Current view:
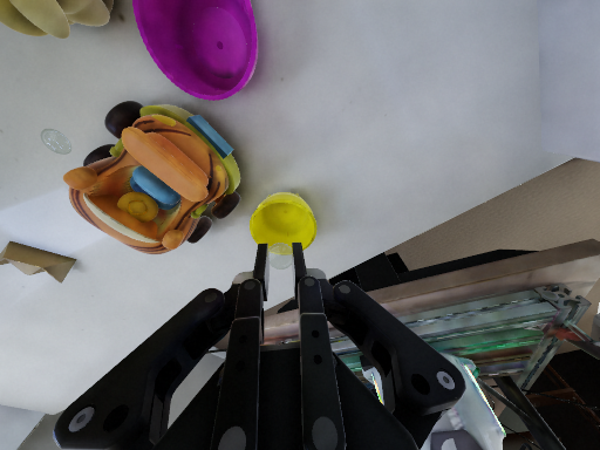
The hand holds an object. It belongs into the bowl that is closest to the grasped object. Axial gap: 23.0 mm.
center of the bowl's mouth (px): [283, 230]
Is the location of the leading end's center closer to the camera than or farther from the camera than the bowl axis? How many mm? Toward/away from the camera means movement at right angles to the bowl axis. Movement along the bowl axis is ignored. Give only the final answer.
farther, 7.5 mm
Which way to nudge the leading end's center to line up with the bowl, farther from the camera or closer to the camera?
closer
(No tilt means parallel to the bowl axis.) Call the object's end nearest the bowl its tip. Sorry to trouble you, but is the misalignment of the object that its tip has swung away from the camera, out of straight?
Yes
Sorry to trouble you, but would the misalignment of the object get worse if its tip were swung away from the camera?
Yes
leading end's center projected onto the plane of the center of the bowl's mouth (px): [282, 237]
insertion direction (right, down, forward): [0.00, -0.56, 0.83]
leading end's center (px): [280, 255]
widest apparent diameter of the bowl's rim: 62 px
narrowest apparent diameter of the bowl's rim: 50 px
